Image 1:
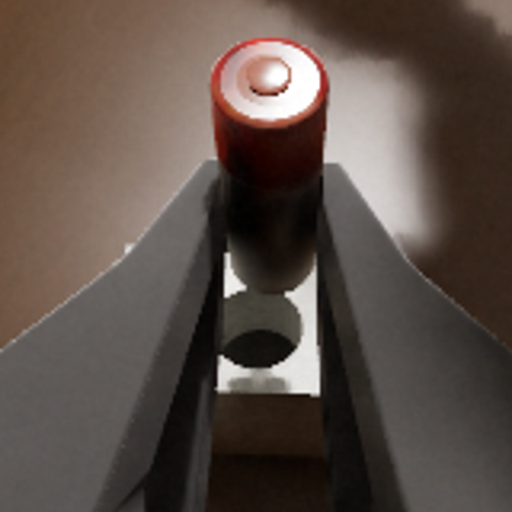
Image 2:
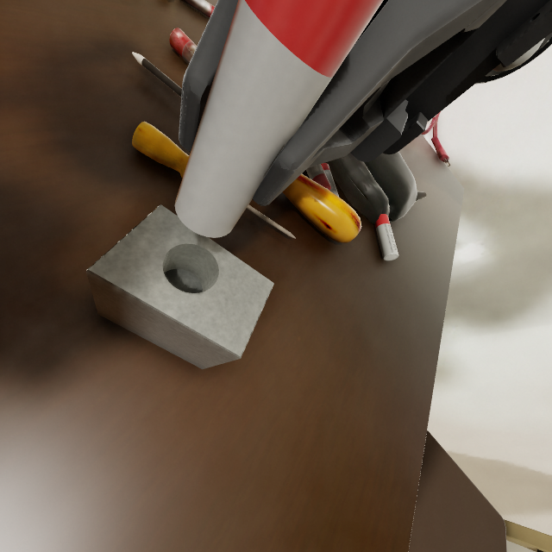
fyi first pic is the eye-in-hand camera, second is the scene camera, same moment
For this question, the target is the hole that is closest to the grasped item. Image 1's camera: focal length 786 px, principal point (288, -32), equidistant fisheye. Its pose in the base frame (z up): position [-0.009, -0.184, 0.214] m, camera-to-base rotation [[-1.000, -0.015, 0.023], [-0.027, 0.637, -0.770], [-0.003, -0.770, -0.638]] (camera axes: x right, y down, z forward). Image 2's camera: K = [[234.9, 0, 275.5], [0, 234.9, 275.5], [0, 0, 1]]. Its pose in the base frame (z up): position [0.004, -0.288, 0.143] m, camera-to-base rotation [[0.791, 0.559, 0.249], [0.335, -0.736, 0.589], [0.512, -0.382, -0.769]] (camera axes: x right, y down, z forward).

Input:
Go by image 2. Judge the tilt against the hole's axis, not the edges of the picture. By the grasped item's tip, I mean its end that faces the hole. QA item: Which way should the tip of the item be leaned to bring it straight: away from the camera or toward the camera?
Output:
The tip should be leaned 4.4° away from the camera.
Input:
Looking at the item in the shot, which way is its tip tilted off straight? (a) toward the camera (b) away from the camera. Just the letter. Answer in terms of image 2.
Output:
a
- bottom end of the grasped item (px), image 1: (272, 258)
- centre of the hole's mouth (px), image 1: (256, 327)
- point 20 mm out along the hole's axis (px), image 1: (252, 280)
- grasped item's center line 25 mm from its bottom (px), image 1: (270, 184)
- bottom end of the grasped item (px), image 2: (205, 214)
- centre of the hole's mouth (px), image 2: (192, 267)
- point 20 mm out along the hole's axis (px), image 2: (210, 237)
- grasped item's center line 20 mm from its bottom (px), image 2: (240, 143)
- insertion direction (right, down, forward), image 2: [-0.51, 0.38, 0.77]
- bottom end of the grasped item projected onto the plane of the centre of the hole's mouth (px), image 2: (182, 262)
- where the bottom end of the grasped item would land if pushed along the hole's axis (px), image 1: (274, 324)
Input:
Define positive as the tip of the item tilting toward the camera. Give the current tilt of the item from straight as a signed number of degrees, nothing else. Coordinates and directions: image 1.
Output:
-4.4
